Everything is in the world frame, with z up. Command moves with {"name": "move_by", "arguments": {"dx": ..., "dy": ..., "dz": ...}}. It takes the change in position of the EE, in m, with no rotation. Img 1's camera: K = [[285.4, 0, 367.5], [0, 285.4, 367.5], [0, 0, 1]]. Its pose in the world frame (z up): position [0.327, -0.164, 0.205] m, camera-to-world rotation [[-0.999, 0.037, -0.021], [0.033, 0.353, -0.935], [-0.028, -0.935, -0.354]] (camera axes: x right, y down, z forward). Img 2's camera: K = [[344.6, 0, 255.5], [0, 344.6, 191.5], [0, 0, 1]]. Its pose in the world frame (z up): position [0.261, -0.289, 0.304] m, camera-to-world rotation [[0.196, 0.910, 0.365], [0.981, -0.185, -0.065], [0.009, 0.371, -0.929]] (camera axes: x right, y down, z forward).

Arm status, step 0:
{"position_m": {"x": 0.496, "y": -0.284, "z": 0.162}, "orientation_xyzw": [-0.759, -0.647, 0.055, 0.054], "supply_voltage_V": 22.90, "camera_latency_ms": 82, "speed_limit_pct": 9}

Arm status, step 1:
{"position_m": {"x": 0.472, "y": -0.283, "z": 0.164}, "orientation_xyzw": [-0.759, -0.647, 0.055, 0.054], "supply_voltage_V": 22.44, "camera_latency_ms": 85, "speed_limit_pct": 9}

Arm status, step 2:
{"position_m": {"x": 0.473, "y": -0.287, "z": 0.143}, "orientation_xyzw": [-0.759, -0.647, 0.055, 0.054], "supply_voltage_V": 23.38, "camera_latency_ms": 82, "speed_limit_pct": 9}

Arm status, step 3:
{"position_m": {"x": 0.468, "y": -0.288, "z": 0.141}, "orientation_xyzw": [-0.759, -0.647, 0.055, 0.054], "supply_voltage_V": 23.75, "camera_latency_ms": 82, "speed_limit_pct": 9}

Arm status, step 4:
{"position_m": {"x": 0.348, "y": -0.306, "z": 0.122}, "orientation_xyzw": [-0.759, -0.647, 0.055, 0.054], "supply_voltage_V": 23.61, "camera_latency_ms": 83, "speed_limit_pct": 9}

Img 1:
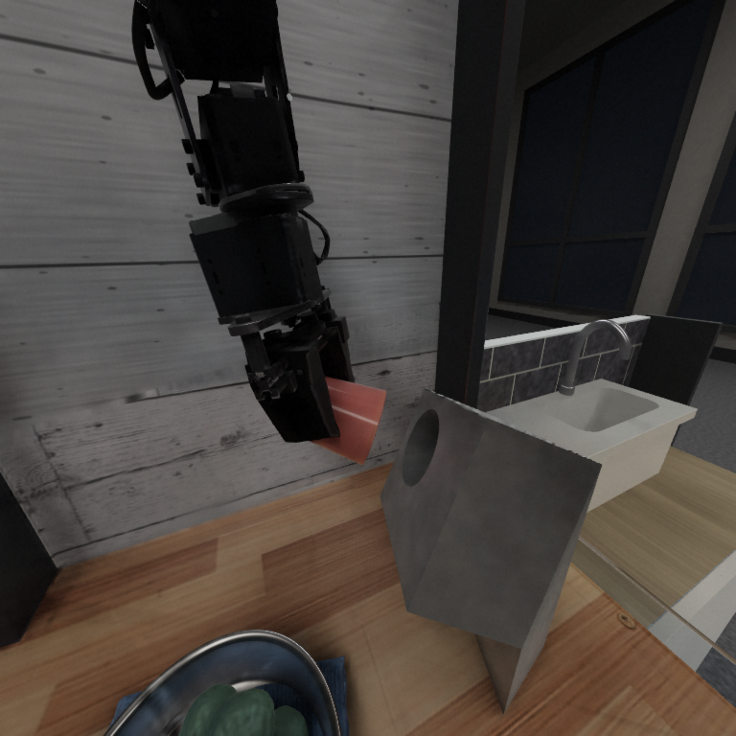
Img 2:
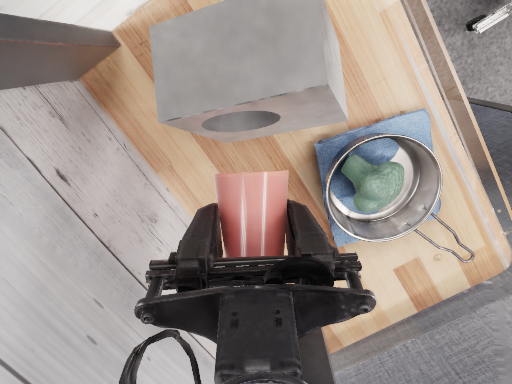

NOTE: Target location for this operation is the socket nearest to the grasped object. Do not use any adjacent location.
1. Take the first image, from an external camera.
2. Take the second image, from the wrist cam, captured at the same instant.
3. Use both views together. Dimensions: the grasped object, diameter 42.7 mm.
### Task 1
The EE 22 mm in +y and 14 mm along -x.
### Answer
{"name": "move_by", "arguments": {"dx": -0.014, "dy": 0.022, "dz": 0.000}}
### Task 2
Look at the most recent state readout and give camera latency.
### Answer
83 ms
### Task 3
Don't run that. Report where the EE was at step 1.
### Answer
{"x": 0.472, "y": -0.283, "z": 0.164}
